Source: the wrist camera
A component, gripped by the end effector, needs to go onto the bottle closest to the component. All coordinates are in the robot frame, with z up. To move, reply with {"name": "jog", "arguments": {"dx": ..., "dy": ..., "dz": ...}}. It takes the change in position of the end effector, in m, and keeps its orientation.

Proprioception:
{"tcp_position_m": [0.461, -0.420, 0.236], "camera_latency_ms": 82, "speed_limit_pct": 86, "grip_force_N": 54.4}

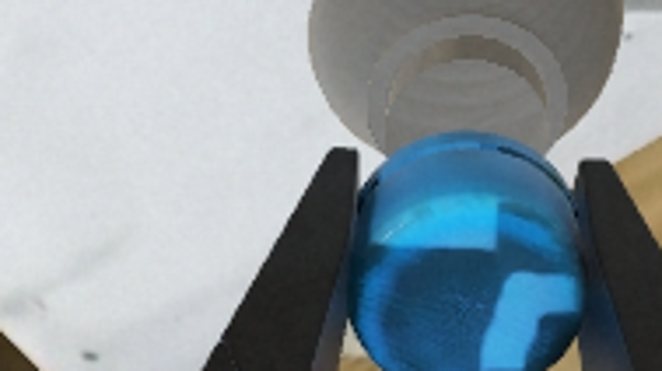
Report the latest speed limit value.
86%
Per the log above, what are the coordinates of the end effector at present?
[0.461, -0.420, 0.236]
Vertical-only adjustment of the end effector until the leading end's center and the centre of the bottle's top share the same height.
{"name": "jog", "arguments": {"dx": 0.000, "dy": 0.000, "dz": -0.024}}
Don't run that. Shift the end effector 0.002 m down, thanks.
{"name": "jog", "arguments": {"dx": 0.000, "dy": 0.000, "dz": -0.002}}
